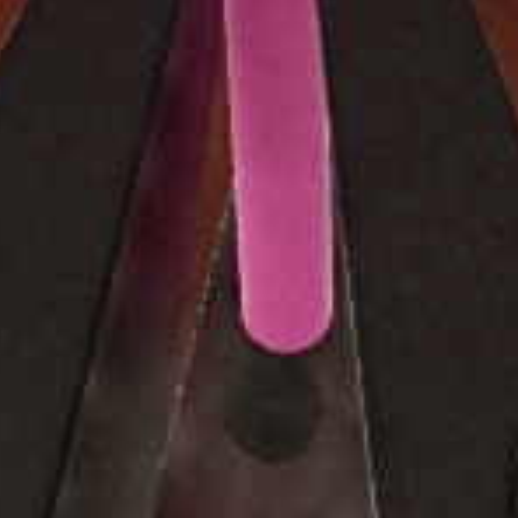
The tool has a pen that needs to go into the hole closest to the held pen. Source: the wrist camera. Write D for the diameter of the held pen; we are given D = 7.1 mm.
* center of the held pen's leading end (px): [287, 308]
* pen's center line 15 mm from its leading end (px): [281, 168]
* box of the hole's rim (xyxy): [221, 350, 322, 462]
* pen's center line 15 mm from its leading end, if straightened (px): [314, 200]
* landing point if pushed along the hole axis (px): [272, 368]
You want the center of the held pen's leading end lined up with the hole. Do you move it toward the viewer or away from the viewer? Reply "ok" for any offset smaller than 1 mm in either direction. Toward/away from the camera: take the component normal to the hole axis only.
toward
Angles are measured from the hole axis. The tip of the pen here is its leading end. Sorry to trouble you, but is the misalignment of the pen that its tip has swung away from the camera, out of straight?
No
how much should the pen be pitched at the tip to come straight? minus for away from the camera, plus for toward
-7°
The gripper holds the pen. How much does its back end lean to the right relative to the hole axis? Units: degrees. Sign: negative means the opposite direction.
-11
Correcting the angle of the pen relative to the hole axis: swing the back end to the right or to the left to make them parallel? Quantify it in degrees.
right, 11°
